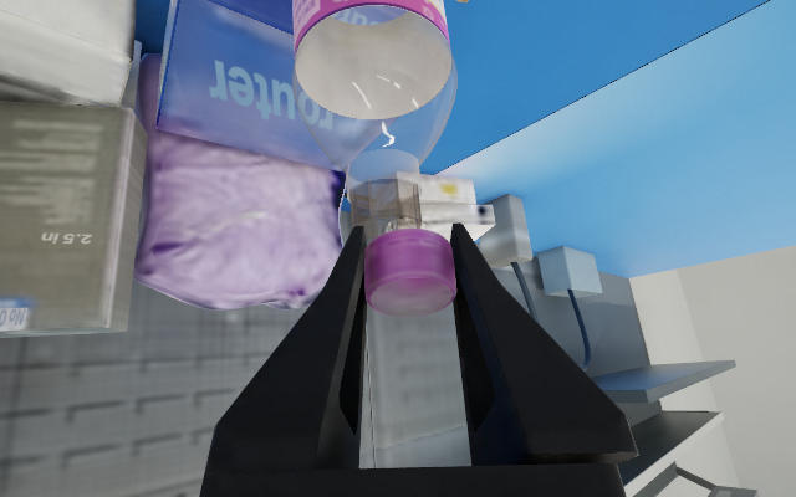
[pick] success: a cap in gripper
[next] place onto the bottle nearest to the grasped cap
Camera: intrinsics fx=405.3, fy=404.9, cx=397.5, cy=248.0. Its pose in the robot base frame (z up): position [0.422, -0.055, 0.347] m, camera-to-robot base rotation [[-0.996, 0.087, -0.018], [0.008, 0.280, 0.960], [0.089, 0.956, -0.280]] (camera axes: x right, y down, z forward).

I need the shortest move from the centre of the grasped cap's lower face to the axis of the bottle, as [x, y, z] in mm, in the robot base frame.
[6.2, -3.2, 0.0]
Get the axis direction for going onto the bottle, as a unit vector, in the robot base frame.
[0.00, 0.00, -1.00]
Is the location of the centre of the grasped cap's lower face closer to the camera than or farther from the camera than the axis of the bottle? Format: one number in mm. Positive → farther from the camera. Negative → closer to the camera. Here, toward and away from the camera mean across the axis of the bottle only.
+3.3
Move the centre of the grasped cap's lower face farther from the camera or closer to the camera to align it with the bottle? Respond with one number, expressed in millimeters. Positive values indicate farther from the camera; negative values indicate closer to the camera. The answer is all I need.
-3.3
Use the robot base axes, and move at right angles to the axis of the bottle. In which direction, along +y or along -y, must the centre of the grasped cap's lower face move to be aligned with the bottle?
-y
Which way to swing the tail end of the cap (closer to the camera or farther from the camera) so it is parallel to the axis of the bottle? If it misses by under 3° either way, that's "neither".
Farther
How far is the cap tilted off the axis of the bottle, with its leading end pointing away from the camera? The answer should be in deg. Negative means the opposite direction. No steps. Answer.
+19
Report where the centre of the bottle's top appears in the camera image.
[387, 227]
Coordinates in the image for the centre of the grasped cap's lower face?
[408, 254]
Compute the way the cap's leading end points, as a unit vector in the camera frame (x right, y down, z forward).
[-0.05, -0.82, 0.58]
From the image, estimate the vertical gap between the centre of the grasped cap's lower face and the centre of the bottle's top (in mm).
9.4 mm
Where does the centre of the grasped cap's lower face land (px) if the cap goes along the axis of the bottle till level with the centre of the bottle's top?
[405, 228]
